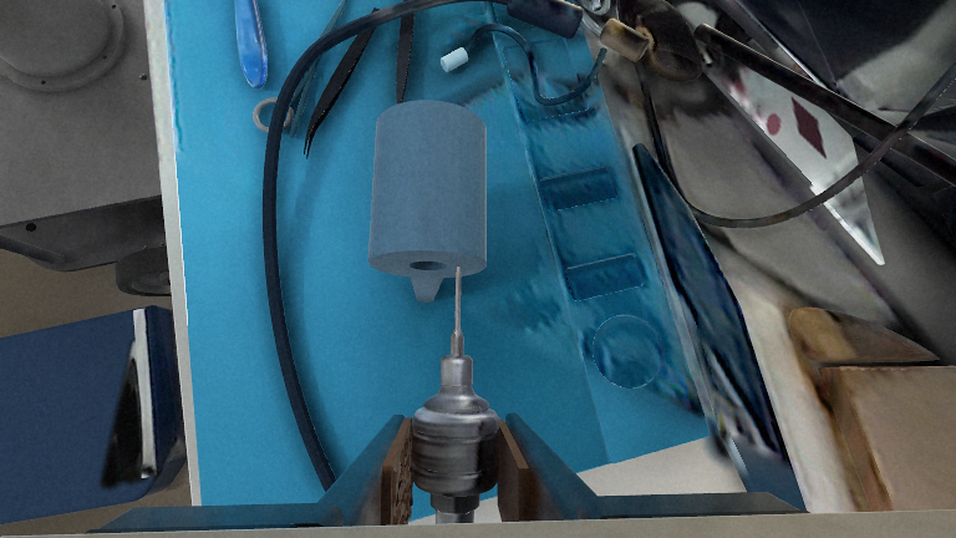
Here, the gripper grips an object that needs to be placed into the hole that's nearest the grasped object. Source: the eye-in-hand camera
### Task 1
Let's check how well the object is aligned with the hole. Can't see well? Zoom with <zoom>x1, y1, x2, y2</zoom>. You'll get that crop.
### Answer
<zoom>360, 200, 540, 380</zoom>
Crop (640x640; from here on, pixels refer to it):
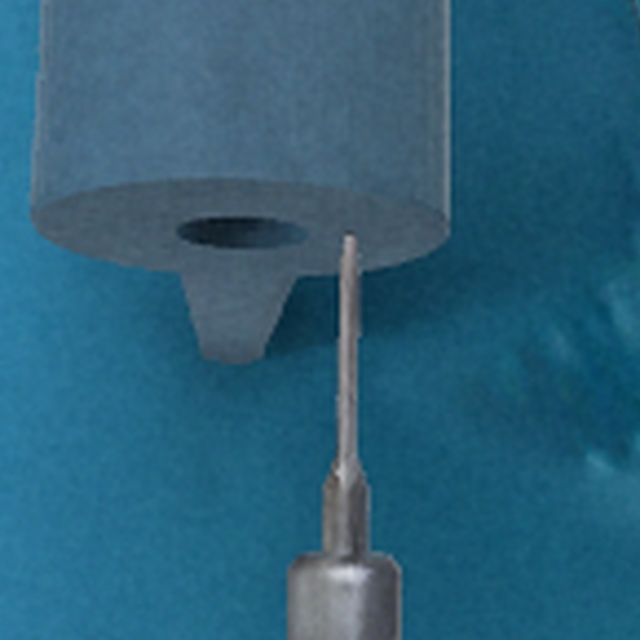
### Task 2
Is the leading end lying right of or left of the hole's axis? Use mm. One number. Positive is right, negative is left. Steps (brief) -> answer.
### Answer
Leading end at [350, 232], hole at [242, 233]
Gap along the axis ≈ 2.8 mm
Pushed straight in, it lands at [351, 199]
Its miss has a component of 108.0 px right
Scale that way ≈ 11.5 px/mm
Offset = 108.0 / 11.5 = 9.4 mm
Final answer: 9.4
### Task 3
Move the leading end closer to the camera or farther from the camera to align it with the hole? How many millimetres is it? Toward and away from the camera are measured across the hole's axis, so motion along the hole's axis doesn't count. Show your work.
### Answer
Leading end at [350, 232], hole at [242, 233]
Gap along the axis ≈ 2.8 mm
Pushed straight in, it lands at [351, 199]
Its miss has a component of 36.7 px closer to the camera
Scale that way ≈ 2.83 px/mm
Offset = 36.7 / 2.83 = 13.0 mm
Final answer: 13.0 mm farther
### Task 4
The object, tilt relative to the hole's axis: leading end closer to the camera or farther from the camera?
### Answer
closer
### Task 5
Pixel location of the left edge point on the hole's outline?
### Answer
[173, 232]
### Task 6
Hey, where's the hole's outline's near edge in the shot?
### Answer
[240, 216]
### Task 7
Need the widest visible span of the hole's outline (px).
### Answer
137
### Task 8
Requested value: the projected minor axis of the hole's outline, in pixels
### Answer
32
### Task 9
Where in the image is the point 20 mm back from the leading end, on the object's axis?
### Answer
[346, 476]
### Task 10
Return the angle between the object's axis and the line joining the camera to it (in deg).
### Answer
84
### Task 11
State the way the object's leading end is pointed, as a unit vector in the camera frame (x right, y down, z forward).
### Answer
[0.01, -1.00, 0.09]
